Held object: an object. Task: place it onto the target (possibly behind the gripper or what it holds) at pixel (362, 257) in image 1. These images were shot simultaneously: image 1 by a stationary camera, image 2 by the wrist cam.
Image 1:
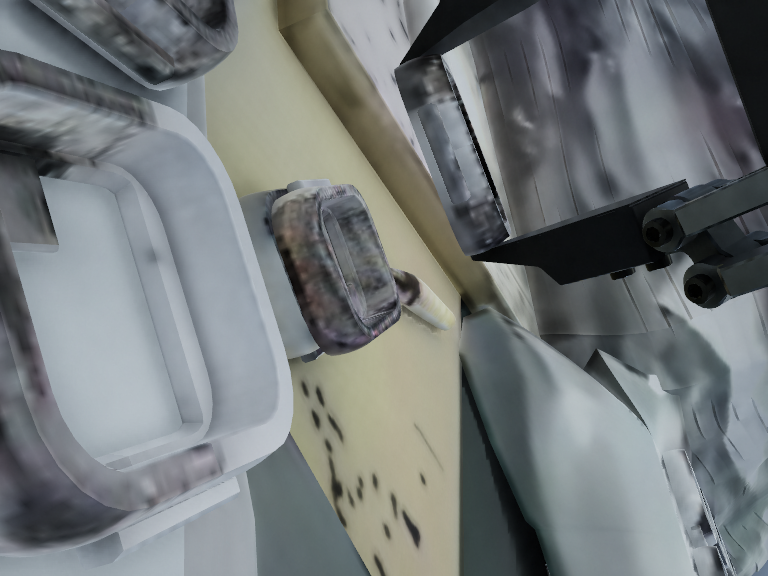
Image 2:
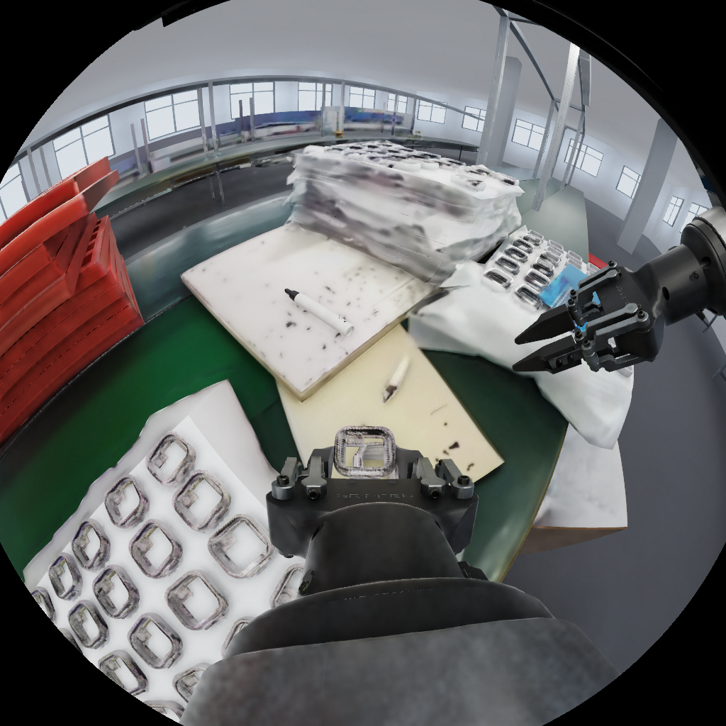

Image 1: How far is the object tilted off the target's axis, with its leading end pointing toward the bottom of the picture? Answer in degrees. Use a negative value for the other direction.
1
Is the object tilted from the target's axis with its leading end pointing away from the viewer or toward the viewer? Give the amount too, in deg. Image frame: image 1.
Toward, 5 deg
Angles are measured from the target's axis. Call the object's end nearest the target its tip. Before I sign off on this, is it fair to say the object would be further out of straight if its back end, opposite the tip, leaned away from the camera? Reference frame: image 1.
Yes
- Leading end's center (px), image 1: (435, 164)
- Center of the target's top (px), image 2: (380, 465)
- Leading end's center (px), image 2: (364, 453)
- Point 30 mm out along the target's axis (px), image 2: (384, 453)
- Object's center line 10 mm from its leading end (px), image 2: (365, 448)
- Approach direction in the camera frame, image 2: [-0.06, 0.64, 0.77]
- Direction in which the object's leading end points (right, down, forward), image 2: [-0.04, 0.71, 0.70]
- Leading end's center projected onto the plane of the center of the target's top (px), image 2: (362, 464)
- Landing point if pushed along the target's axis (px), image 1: (342, 199)
